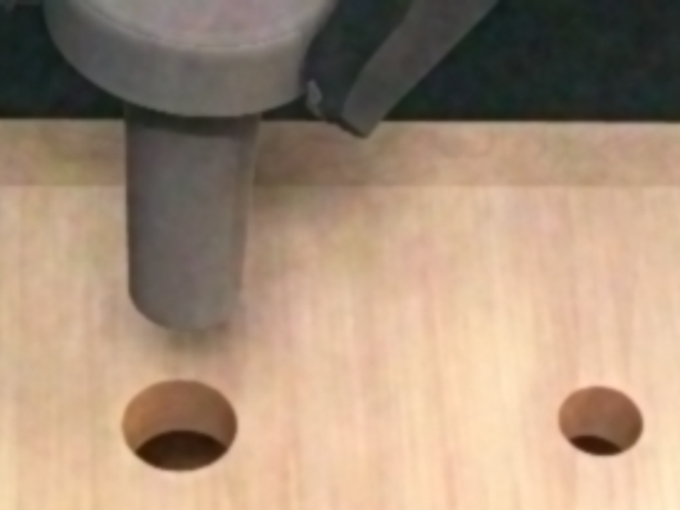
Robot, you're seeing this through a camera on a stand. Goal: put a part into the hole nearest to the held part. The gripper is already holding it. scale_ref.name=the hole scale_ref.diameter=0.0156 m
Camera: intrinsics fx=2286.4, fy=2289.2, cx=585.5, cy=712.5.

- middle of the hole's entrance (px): (179, 424)
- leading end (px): (184, 291)
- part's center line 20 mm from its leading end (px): (189, 177)
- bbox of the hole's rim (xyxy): [123, 378, 236, 471]
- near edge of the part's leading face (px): (187, 333)
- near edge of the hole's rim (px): (182, 471)
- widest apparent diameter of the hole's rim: 114 px
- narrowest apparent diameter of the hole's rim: 92 px
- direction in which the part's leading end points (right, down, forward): [-0.17, 0.55, 0.82]
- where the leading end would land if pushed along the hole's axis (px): (190, 401)
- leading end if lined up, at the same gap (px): (173, 315)
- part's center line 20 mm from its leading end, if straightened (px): (179, 185)

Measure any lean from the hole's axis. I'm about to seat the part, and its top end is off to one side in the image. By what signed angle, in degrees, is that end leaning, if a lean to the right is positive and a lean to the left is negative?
4°

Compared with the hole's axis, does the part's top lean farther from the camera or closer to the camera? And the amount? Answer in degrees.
4 degrees farther

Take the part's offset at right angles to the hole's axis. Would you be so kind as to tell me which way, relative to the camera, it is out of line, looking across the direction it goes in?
Away from the camera

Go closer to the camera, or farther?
Closer.
